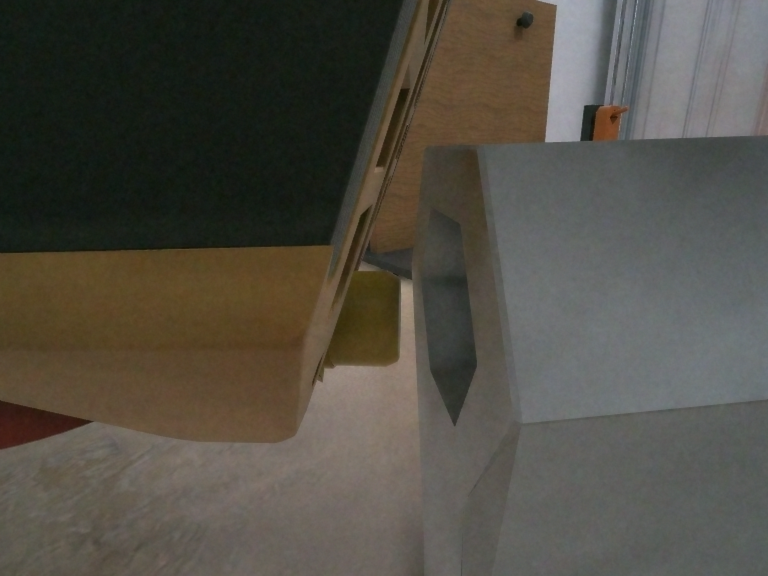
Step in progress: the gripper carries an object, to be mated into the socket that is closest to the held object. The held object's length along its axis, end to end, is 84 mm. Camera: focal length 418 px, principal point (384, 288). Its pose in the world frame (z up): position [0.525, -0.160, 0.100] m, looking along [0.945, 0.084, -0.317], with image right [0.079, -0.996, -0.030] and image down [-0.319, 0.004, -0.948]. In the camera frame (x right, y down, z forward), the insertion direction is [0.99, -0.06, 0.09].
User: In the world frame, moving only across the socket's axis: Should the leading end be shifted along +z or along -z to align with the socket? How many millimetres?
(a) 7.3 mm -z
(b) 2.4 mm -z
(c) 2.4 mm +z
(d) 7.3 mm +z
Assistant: c

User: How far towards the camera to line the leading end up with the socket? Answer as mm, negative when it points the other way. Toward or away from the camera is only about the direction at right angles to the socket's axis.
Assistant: 4.6

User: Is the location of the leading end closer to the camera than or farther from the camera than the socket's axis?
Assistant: farther

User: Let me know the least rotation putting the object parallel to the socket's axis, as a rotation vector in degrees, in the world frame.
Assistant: [-1, 0, 10]

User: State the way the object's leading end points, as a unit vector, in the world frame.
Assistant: [0.01, -1.00, -0.02]

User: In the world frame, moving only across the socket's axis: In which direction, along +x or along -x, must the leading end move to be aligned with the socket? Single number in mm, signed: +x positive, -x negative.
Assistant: -3.9

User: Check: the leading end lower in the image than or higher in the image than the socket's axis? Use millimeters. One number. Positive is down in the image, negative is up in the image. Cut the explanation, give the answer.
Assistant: 0.7

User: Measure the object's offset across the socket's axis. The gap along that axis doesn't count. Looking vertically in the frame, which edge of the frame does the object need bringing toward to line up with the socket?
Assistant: The top edge

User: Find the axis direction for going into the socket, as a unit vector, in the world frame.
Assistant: [0.19, -0.98, 0.00]

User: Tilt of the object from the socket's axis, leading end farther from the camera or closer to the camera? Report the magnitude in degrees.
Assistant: closer, 9°

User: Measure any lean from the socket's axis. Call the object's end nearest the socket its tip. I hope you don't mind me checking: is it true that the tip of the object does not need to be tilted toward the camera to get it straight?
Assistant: Yes
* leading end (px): (400, 318)
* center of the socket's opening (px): (442, 311)
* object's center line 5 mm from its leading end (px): (368, 318)
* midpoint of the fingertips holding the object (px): (276, 370)
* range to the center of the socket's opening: 6.3 cm
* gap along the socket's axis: 5.8 mm
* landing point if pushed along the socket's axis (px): (435, 316)
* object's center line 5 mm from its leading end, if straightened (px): (368, 321)
